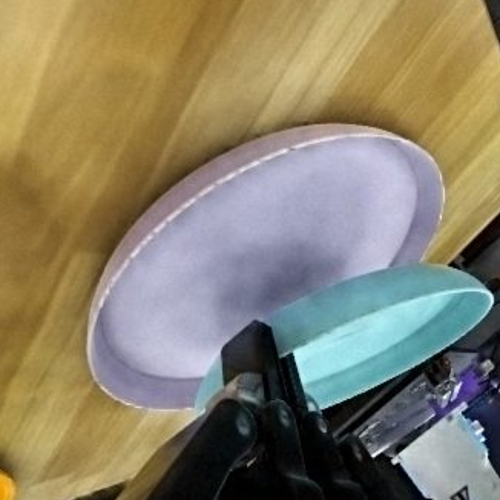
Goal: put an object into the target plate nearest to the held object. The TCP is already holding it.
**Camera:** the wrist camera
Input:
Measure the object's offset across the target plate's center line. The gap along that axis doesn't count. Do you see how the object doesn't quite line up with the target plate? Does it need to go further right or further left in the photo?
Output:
It needs to go further left.
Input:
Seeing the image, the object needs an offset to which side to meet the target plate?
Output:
The left
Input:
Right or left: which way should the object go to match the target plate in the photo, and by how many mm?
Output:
Left, 6 mm
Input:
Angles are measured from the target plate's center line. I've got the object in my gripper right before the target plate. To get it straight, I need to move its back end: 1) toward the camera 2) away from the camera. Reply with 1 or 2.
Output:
1
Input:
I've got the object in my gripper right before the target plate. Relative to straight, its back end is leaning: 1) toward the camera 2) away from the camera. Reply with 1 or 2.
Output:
2
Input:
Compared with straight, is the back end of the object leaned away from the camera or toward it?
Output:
Away from the camera
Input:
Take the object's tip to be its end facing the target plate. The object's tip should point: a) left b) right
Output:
a
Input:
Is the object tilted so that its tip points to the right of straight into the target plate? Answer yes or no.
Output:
yes
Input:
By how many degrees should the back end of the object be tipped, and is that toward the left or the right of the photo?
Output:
12°, toward the right.
